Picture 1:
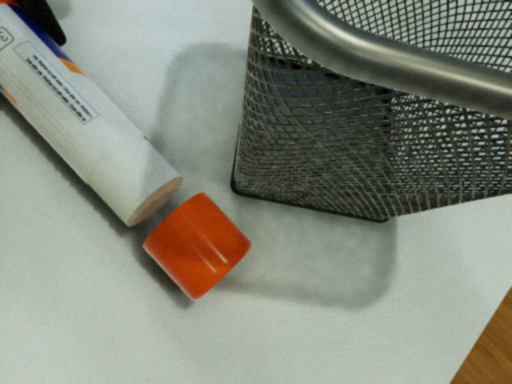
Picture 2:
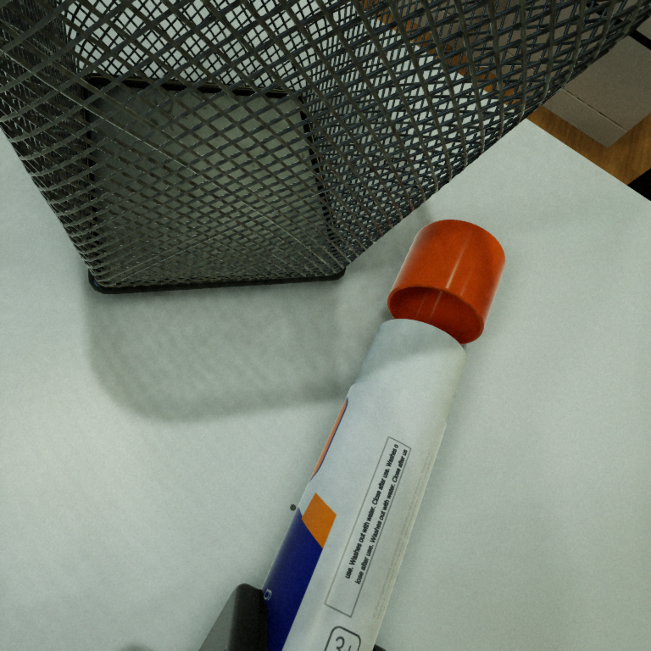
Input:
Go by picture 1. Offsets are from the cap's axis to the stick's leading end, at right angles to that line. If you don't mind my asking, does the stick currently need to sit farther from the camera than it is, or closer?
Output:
closer
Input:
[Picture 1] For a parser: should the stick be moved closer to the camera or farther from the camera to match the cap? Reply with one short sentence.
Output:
It should be moved closer to the camera.
